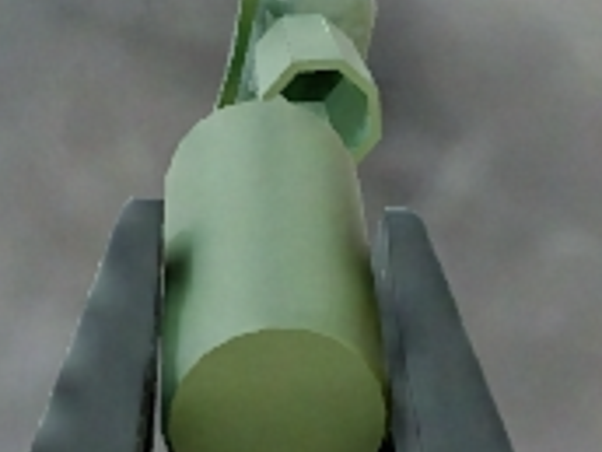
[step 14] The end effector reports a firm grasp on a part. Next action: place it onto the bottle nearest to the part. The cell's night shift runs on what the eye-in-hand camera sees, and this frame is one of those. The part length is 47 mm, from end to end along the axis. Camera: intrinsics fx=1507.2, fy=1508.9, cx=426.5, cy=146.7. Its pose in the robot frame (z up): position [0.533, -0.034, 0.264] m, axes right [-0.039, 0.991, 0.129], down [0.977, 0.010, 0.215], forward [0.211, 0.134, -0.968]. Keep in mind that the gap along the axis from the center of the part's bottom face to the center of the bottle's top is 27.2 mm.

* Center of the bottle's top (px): [320, 118]
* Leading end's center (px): [262, 188]
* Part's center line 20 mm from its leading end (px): [267, 271]
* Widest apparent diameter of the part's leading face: 191 px
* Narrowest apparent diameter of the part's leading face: 173 px
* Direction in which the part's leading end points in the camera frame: [-0.13, -0.37, 0.92]
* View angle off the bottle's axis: 12 degrees
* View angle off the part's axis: 23 degrees
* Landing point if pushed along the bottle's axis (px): [257, 136]
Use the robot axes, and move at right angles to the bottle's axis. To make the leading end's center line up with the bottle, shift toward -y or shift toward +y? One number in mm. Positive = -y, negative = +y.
-7.9
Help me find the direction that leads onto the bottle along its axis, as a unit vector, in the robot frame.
[0.00, 0.00, -1.00]
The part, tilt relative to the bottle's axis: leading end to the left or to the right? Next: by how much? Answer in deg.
0 degrees
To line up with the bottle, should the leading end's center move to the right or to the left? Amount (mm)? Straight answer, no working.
Right, 8.0 mm
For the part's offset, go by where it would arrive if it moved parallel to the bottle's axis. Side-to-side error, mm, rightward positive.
-8.0 mm
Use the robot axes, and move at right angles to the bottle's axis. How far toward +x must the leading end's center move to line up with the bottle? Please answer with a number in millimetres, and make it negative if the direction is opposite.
-2.4
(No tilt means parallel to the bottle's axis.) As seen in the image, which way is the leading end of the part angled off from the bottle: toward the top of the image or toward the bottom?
top
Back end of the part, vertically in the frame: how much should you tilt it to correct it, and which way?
9°, up
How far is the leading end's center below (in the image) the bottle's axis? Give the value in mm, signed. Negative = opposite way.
2.1
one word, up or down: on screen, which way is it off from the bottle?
down
